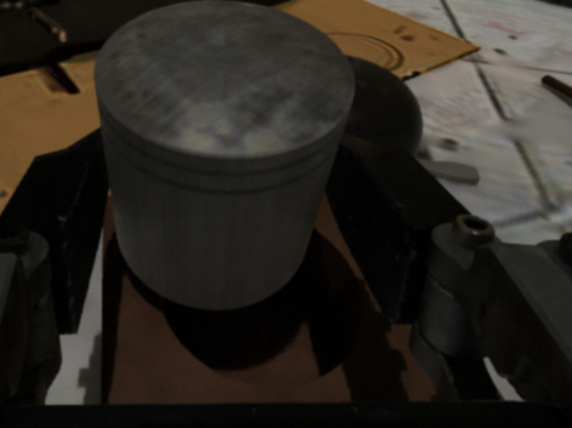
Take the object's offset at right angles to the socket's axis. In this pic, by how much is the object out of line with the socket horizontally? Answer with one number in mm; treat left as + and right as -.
+15 mm

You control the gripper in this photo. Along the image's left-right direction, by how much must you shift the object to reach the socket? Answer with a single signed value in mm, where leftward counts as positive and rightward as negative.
-15 mm

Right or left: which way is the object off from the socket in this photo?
It's off to the left.

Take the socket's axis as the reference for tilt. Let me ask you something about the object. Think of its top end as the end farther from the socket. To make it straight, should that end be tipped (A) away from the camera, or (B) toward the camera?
A

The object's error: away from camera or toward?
Away from the camera.
